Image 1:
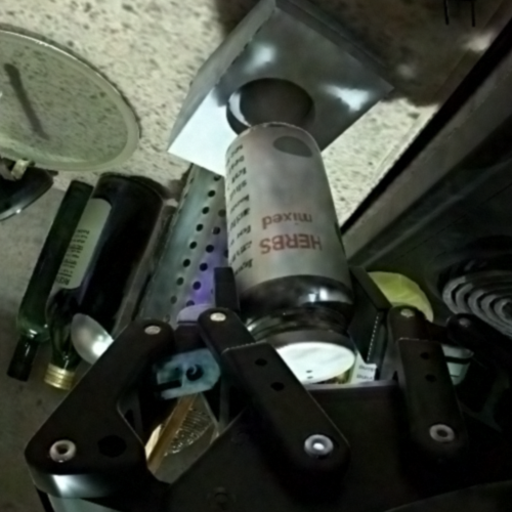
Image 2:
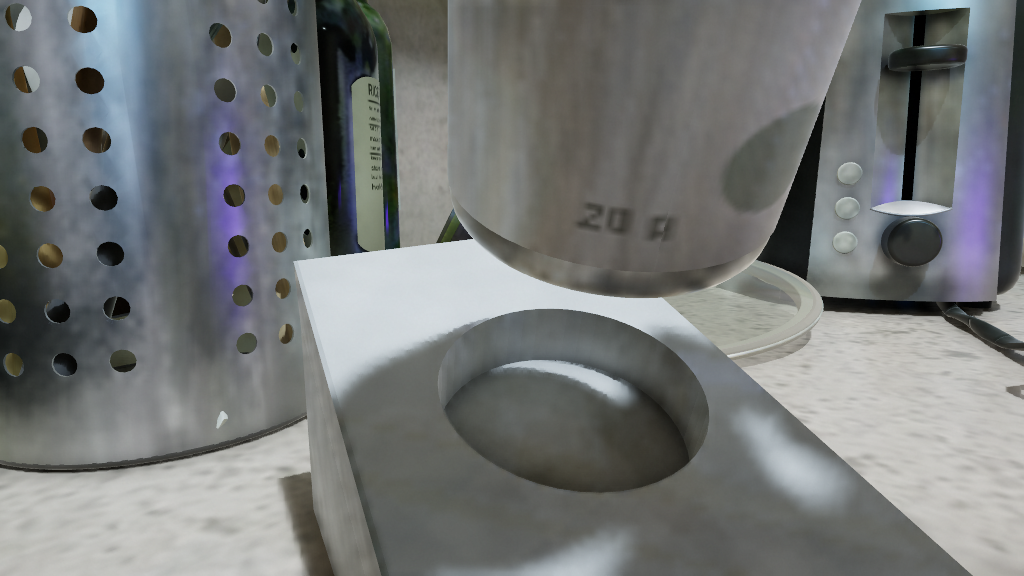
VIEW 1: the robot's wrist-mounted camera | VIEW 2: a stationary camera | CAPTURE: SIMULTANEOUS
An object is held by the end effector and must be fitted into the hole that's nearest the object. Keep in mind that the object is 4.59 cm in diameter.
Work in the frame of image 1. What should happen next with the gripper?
Tilt the object's rear end 5° left, pivoting on its leading end. Then push it straight in.
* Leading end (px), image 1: (271, 156)
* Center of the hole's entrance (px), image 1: (270, 114)
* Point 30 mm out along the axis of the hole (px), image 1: (272, 152)
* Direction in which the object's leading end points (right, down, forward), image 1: [0.00, -0.87, 0.50]
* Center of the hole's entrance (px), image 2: (572, 383)
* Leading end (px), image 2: (603, 214)
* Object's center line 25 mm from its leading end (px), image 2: (635, 38)
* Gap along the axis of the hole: 32.7 mm
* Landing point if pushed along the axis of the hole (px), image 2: (573, 383)
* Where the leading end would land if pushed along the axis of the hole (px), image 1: (270, 114)
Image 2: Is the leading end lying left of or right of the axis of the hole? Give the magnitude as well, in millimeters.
Right, 0.1 mm
